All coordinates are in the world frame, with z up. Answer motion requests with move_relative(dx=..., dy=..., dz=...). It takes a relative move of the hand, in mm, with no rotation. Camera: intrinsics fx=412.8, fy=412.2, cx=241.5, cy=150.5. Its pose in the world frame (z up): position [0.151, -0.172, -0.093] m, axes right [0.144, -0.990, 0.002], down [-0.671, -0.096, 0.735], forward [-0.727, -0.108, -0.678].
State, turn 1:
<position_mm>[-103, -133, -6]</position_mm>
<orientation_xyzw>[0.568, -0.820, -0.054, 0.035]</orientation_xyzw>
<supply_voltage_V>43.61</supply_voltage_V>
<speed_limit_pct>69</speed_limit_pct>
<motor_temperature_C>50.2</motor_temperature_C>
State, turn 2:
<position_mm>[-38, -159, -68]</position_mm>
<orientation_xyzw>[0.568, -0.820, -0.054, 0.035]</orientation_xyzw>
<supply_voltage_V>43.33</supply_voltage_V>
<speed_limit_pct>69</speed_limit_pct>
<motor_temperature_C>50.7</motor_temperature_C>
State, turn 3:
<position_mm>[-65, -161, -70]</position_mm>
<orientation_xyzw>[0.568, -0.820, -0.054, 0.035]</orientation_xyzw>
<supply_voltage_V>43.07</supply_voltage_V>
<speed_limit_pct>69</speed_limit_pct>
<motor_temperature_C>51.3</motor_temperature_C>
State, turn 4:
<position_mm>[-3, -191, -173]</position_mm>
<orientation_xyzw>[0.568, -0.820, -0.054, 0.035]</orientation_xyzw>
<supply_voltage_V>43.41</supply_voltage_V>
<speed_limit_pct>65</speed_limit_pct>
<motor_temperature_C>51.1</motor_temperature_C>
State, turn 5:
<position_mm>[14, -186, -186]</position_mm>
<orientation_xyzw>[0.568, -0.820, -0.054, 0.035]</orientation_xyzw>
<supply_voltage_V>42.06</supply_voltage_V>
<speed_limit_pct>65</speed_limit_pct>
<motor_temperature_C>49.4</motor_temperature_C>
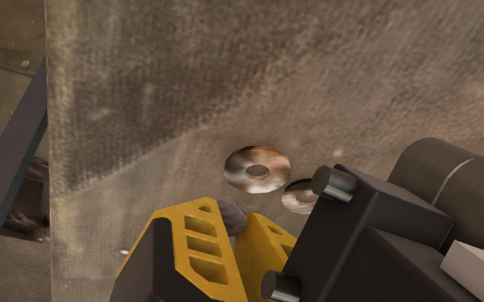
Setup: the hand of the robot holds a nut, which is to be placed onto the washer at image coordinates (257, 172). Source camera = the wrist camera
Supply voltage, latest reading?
42.06 V
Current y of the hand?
-186 mm
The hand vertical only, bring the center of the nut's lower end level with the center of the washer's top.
move_relative(dx=0, dy=0, dz=-21)
